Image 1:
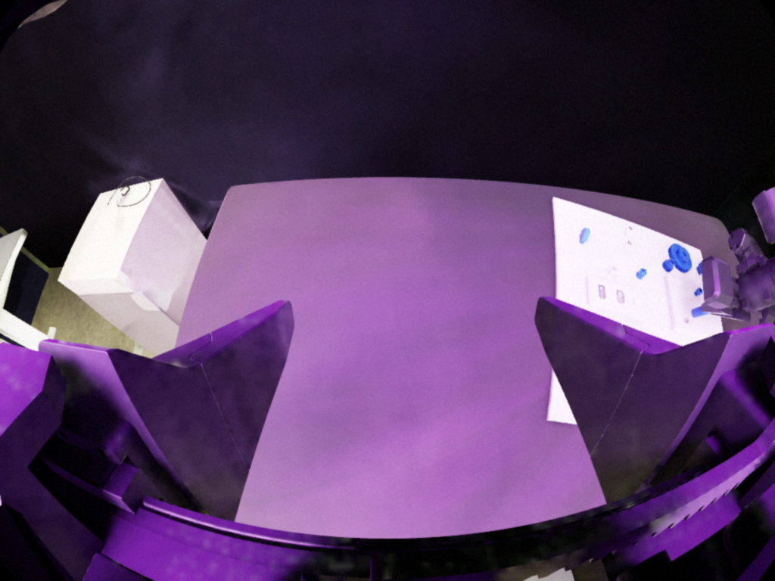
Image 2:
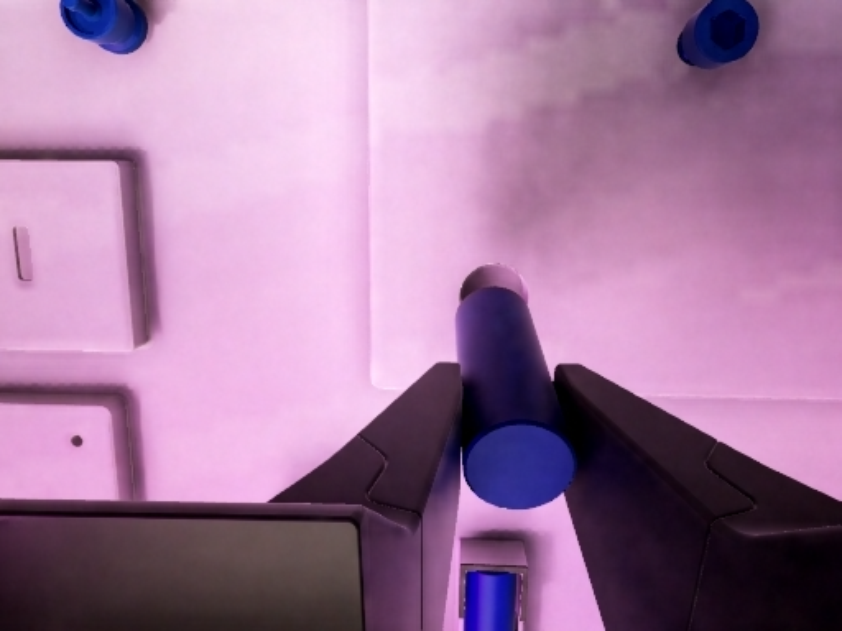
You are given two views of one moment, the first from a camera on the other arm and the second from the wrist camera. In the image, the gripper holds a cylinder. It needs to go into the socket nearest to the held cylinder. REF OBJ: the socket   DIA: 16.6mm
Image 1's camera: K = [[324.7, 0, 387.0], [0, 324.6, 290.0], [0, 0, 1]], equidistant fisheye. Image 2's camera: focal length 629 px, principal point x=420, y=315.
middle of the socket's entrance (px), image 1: x=685, y=318
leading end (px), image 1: x=693, y=313
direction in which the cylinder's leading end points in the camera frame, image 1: [0.07, 0.24, 0.97]
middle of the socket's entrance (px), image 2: x=493, y=297
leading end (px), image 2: x=492, y=320
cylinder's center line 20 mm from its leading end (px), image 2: x=499, y=367
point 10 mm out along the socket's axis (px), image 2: x=496, y=304
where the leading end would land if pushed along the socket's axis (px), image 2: x=487, y=302
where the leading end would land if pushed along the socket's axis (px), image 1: x=685, y=318
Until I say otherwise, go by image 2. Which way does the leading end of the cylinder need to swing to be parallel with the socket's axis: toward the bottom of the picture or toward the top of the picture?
down
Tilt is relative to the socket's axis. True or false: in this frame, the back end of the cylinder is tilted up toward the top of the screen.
False
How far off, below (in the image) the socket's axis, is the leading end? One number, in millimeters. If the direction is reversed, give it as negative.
1.1
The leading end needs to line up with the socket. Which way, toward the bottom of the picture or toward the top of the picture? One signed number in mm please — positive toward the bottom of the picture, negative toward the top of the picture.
-1.1
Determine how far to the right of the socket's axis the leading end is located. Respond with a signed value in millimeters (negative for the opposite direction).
-1.6
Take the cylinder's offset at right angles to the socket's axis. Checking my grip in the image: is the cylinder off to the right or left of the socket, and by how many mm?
Left, 1.6 mm
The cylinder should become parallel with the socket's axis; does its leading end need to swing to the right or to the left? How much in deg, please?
1° right
